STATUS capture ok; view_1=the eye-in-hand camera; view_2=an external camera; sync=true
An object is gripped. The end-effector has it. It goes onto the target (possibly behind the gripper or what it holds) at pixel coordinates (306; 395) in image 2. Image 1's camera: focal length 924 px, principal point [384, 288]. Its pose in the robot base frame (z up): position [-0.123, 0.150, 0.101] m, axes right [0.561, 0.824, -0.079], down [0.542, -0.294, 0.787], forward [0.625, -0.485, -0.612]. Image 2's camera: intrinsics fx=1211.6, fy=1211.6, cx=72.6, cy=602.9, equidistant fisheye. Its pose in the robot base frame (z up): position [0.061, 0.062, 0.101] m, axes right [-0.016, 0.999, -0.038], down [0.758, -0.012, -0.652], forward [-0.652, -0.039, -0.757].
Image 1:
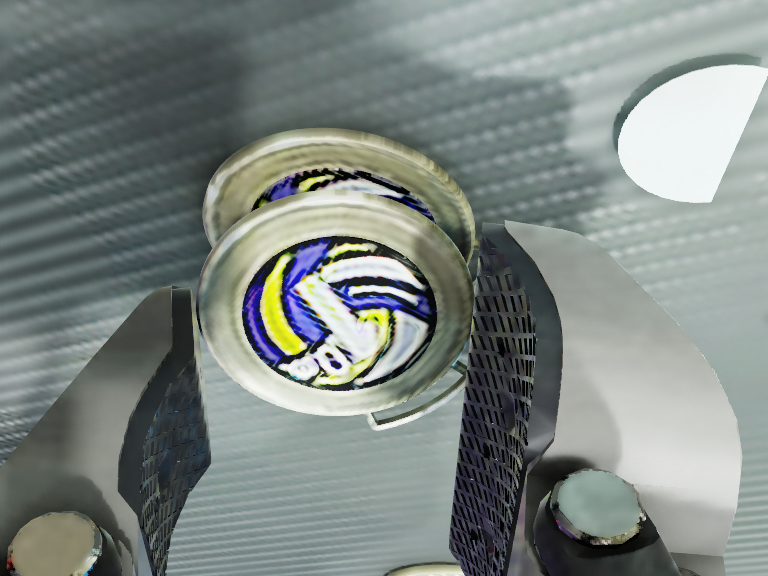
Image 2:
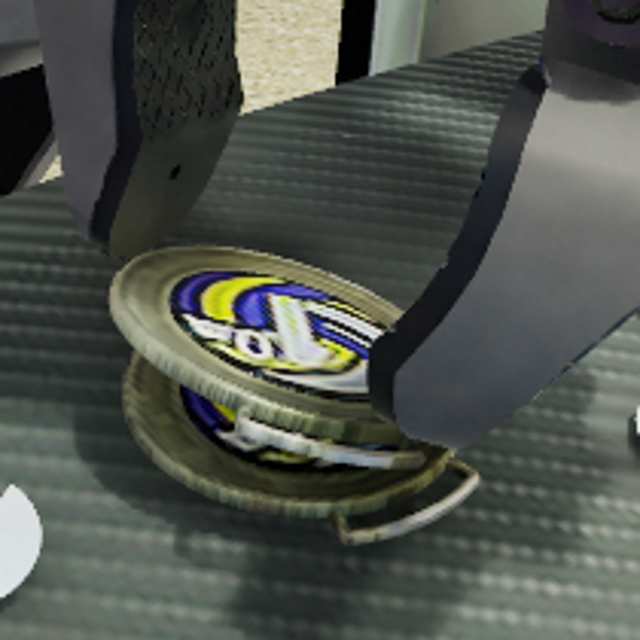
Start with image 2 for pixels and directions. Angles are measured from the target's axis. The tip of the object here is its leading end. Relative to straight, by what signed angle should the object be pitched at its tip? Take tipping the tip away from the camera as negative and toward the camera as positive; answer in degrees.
-12°

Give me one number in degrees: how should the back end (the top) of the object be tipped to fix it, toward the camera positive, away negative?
+12°

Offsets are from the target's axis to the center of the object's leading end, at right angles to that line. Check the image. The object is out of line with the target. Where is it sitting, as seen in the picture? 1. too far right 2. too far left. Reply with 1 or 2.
2

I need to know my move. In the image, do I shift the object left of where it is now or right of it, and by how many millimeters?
Right of it, 2.2 mm

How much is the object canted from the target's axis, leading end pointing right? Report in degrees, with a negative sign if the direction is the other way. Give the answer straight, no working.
-12

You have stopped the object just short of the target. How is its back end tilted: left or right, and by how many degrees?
Right, 12°

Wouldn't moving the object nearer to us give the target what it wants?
No

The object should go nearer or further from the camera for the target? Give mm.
Further, 4.9 mm.

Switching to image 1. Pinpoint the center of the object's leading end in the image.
[345, 317]

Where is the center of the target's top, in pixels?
[351, 243]

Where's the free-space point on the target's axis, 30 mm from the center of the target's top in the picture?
[327, 423]

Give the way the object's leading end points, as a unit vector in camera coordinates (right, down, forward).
[-0.03, -0.59, 0.81]

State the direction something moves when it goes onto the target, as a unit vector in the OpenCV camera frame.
[0.08, -0.79, 0.61]

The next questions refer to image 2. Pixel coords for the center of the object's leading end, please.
[291, 352]

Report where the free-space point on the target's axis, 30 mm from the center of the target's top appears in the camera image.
[331, 162]

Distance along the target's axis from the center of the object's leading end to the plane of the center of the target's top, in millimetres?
9.6 mm

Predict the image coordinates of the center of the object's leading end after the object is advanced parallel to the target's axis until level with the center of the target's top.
[284, 420]

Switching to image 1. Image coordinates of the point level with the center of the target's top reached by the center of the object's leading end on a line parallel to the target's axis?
[352, 266]
